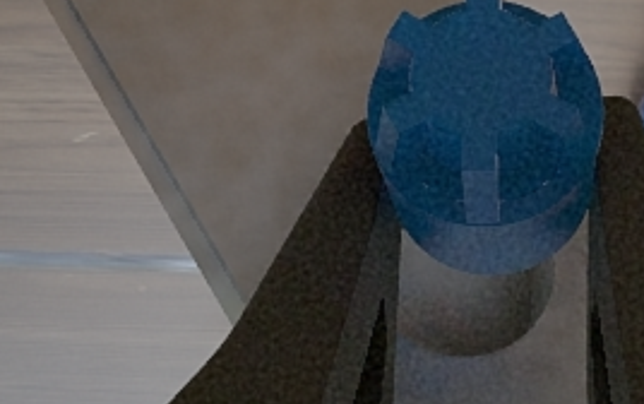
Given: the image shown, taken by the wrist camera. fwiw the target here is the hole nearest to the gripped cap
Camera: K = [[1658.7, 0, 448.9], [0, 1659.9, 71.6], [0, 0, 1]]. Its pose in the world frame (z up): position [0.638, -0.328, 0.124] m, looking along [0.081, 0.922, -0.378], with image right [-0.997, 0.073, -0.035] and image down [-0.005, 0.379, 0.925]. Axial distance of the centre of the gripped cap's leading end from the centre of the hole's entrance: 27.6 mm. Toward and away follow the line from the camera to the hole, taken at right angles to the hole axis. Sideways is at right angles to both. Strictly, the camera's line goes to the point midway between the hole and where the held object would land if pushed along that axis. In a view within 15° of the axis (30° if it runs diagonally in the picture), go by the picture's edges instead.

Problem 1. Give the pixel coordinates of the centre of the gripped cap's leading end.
(491, 176)
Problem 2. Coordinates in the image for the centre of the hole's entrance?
(461, 262)
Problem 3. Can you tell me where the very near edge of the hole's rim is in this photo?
(427, 350)
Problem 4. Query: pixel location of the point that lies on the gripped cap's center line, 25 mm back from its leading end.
(482, 87)
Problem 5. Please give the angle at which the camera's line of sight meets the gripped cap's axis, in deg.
15 deg
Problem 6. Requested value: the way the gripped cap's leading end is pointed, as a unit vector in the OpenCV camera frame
[0.05, 0.32, 0.95]
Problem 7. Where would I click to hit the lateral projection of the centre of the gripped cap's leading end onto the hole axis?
(494, 178)
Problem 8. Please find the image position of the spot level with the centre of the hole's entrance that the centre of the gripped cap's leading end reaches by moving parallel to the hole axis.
(458, 260)
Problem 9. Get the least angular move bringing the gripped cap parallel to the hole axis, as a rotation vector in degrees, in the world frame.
[4, -1, -8]
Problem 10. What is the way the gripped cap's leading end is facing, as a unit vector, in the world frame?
[0.03, 1.00, -0.06]
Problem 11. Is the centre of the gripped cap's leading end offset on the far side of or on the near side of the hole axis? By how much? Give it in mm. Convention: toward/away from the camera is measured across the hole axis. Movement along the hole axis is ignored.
0 mm
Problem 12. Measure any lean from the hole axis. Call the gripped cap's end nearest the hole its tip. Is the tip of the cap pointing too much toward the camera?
No
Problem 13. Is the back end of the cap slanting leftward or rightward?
It slants leftward.
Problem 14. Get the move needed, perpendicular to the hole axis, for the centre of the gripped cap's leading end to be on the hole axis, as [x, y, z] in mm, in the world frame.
[-0.3, 0.0, 0.2]
